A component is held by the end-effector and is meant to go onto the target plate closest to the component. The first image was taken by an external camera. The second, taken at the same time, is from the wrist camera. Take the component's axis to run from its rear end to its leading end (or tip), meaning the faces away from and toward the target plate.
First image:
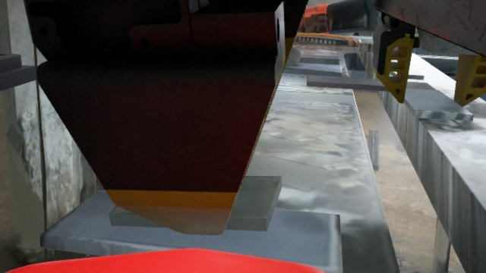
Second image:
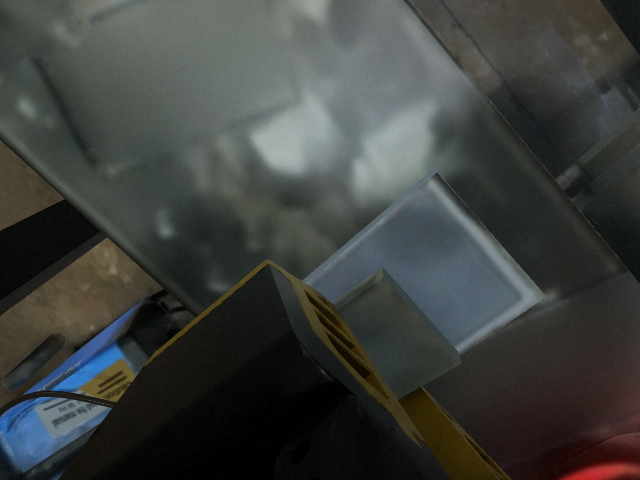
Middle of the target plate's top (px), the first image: (201,224)
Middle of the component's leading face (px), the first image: (200,206)
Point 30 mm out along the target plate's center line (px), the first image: (202,145)
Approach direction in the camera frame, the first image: [-0.04, 0.96, 0.28]
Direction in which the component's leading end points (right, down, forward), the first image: [0.08, 0.93, 0.35]
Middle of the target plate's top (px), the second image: (341,351)
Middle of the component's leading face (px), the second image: (337,365)
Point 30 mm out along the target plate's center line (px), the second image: (338,426)
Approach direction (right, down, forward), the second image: [0.06, -0.34, 0.94]
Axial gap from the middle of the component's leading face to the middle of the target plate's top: 6.6 mm
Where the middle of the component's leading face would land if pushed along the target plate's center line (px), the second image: (338,351)
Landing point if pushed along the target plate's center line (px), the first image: (199,223)
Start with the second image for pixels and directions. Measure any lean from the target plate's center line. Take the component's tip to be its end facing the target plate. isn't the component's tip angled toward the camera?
yes
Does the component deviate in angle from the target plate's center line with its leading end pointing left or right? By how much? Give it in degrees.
0.5° right
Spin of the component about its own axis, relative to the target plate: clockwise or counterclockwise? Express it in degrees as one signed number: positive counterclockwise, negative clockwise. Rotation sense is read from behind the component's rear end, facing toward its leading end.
0.3
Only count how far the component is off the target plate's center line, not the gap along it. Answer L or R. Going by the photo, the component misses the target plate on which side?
L
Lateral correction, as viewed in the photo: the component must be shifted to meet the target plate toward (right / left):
Right
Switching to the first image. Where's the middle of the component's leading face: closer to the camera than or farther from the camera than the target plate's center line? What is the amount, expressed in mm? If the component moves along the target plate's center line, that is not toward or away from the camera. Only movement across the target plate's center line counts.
0.5 mm farther
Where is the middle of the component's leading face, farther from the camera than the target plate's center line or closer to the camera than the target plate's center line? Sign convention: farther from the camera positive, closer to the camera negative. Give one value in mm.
0.5
